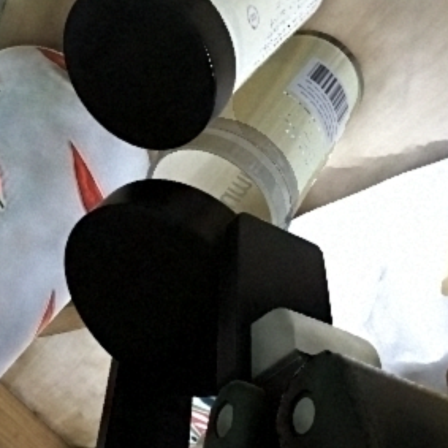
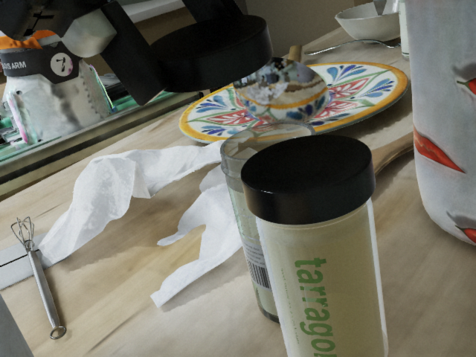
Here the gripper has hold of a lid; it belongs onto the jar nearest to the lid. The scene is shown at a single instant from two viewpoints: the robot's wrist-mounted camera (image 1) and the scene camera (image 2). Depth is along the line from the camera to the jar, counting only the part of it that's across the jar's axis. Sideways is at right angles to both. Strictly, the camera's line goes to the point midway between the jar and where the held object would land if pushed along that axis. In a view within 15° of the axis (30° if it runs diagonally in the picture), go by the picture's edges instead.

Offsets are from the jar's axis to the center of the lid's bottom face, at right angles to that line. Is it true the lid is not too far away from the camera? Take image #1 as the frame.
Yes
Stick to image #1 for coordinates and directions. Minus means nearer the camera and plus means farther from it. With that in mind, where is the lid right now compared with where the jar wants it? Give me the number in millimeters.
-19.8 mm
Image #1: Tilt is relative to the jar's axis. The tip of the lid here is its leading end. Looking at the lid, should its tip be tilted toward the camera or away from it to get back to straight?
toward
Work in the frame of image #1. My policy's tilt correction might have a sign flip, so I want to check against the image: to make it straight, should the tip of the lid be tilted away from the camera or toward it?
The tip should be tilted toward the camera.
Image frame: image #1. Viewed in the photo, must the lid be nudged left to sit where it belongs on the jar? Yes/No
Yes
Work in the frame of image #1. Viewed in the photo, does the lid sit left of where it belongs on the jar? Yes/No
No
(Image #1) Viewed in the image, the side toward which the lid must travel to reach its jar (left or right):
Left
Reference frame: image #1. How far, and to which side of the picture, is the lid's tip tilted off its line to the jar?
3° to the right
